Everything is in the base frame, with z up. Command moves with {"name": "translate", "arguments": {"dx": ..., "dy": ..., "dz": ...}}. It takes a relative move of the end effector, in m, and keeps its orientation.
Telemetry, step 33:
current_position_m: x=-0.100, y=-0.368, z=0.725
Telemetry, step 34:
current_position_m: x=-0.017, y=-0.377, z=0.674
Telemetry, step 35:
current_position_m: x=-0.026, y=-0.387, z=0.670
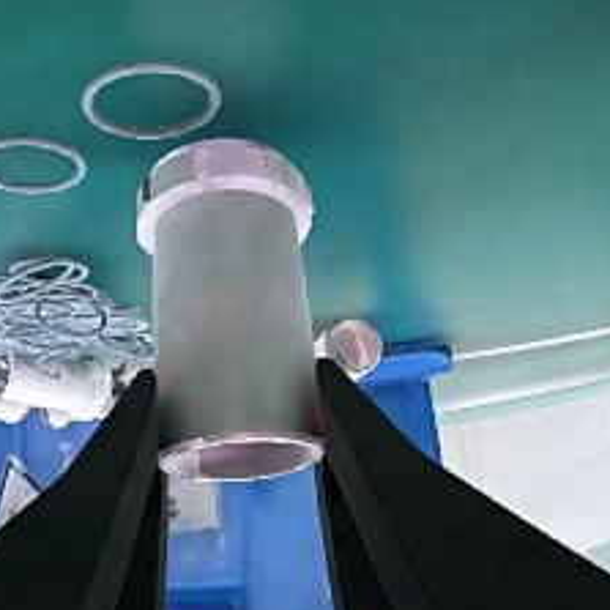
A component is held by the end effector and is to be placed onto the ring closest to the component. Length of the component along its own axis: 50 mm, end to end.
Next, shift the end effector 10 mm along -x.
{"name": "translate", "arguments": {"dx": -0.010, "dy": 0.000, "dz": 0.000}}
